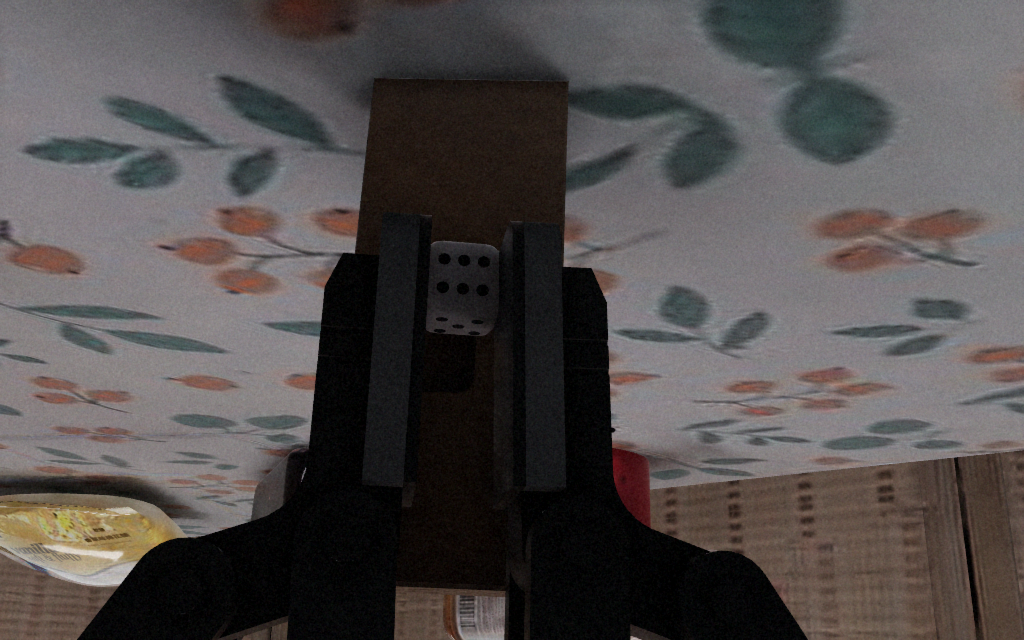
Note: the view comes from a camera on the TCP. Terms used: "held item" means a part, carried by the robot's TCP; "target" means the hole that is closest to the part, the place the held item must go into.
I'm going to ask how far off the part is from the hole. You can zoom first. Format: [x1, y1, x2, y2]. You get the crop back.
[370, 240, 580, 450]
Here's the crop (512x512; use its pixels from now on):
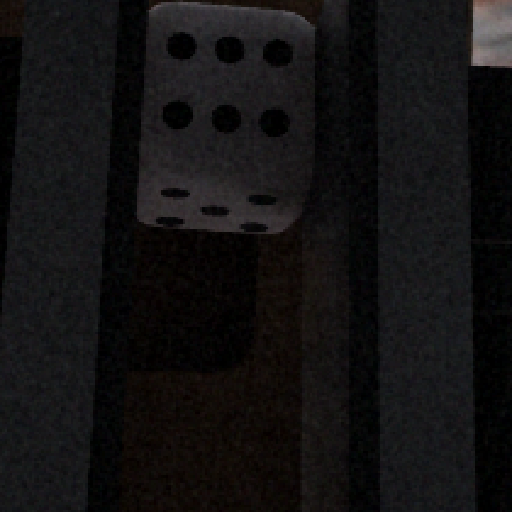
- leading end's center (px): x=212, y=153
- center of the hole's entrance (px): x=163, y=279
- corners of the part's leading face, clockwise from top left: x=130, y=65, x=302, y=78, x=296, y=243, x=119, y=231
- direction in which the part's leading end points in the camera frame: [-0.13, 0.33, 0.93]
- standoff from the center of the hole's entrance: 25.3 mm
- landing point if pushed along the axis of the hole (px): x=242, y=272
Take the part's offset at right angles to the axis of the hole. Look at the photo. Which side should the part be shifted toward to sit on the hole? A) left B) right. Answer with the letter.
A
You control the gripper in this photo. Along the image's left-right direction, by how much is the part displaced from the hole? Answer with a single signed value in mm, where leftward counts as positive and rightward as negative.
-5.9 mm
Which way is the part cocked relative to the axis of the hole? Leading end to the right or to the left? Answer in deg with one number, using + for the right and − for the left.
-9
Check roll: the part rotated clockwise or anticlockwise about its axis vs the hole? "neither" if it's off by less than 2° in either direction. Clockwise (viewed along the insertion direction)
neither
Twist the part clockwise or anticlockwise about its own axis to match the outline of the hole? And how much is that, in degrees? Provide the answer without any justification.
clockwise, 1°
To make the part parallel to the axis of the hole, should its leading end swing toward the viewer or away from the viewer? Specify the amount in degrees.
toward, 3°
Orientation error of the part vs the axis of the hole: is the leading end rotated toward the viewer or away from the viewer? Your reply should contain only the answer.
away
